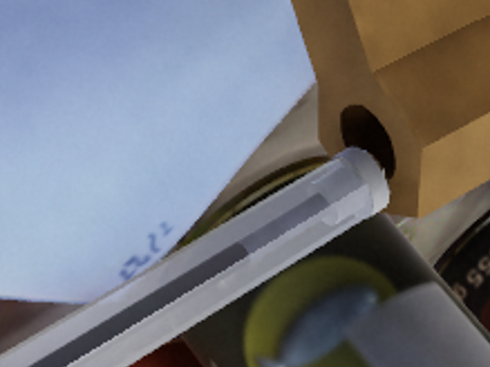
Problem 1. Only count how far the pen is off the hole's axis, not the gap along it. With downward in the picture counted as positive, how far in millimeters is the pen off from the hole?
+3.3 mm
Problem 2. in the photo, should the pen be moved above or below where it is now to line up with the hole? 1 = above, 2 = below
1
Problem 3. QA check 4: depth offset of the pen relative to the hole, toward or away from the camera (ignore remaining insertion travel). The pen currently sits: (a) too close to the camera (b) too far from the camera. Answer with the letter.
b
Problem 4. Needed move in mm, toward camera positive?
1.6 mm
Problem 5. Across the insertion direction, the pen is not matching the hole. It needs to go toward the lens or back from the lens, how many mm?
Toward the lens, 1.6 mm.
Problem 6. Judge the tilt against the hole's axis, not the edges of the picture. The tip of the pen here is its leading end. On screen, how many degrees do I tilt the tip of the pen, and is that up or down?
3°, down
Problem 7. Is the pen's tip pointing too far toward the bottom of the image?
No
